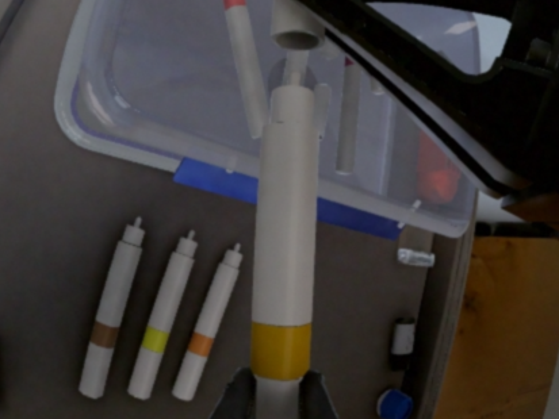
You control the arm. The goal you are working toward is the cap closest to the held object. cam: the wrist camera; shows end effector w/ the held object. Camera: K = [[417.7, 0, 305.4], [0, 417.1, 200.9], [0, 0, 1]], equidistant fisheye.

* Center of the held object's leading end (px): x=294, y=70
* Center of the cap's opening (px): x=297, y=41
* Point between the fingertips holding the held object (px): x=278, y=384
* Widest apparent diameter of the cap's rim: 44 px
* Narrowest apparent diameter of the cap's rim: 17 px
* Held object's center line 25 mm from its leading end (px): x=288, y=168
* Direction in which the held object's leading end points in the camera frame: [0.04, -0.99, 0.12]
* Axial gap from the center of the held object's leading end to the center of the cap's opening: 8.0 mm
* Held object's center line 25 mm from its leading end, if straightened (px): x=289, y=169
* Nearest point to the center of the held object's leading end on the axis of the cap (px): x=296, y=70
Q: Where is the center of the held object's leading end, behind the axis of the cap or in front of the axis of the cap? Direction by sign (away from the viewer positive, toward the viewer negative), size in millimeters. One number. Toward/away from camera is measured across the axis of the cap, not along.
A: 0.3
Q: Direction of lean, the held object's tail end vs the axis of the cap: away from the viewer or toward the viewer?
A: Toward
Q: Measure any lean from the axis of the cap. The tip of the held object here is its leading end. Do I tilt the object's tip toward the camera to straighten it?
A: Yes.
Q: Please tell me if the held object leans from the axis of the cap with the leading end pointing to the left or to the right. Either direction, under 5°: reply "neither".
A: neither
